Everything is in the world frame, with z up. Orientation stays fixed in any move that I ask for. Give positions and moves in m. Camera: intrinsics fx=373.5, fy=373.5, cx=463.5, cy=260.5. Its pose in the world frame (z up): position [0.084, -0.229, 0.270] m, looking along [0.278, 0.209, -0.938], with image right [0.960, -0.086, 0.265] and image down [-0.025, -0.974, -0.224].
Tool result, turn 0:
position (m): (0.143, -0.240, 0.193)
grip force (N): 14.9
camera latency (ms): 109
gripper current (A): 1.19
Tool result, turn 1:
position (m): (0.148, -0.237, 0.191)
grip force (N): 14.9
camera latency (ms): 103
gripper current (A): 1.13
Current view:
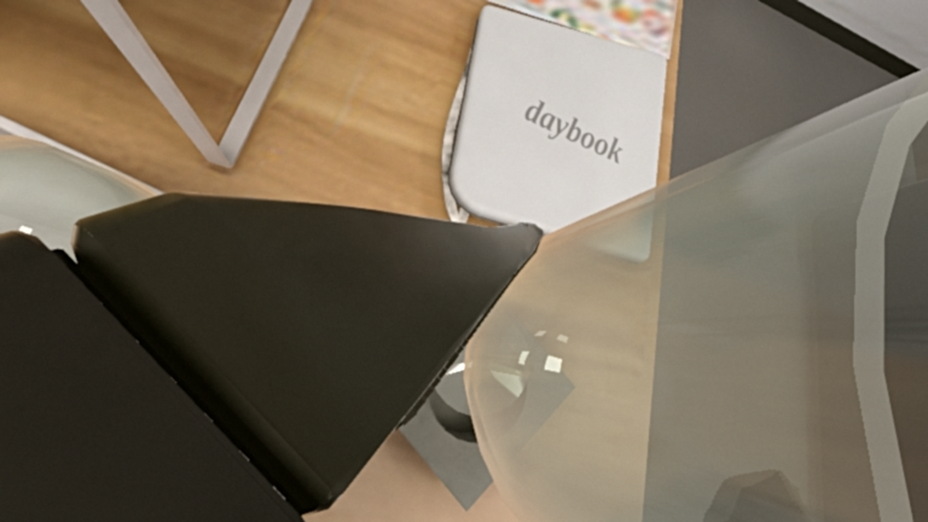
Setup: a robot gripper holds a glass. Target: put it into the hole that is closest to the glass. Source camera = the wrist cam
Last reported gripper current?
1.13 A
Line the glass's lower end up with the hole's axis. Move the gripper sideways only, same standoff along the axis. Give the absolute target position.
(0.150, -0.253, 0.191)
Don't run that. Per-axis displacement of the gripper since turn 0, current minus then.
(0.005, 0.003, -0.002)
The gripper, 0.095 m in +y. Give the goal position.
(0.148, -0.142, 0.191)
